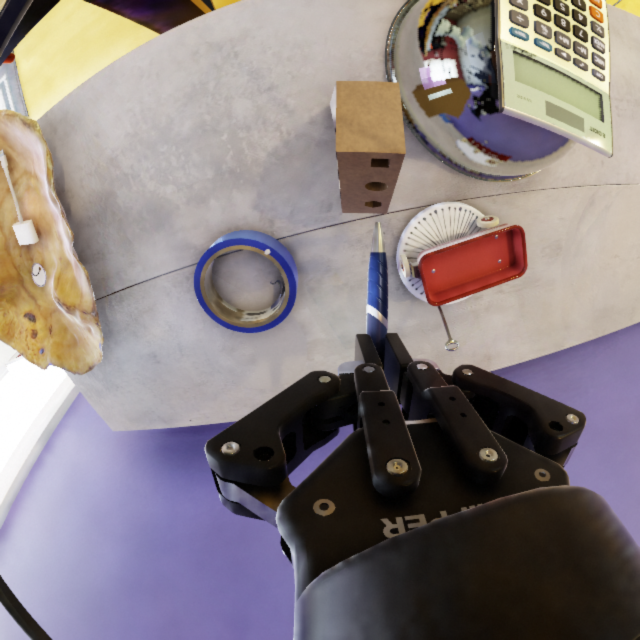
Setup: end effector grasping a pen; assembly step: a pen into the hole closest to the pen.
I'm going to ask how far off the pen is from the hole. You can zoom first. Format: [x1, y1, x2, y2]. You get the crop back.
[290, 150, 470, 330]
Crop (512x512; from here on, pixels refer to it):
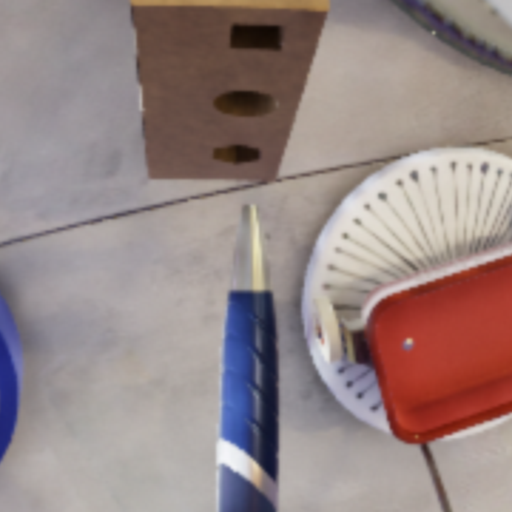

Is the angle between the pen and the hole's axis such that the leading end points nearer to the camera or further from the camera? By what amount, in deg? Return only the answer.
nearer, 12 degrees

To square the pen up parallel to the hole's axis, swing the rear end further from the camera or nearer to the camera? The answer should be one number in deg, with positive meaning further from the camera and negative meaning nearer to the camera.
-12

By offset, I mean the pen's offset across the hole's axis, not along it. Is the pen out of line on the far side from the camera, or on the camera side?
On the camera side, 5.3 mm.
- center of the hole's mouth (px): [245, 104]
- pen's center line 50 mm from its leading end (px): [248, 479]
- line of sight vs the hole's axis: 66 degrees
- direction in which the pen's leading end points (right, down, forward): [-0.01, -0.98, -0.20]
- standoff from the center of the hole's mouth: 22.6 mm
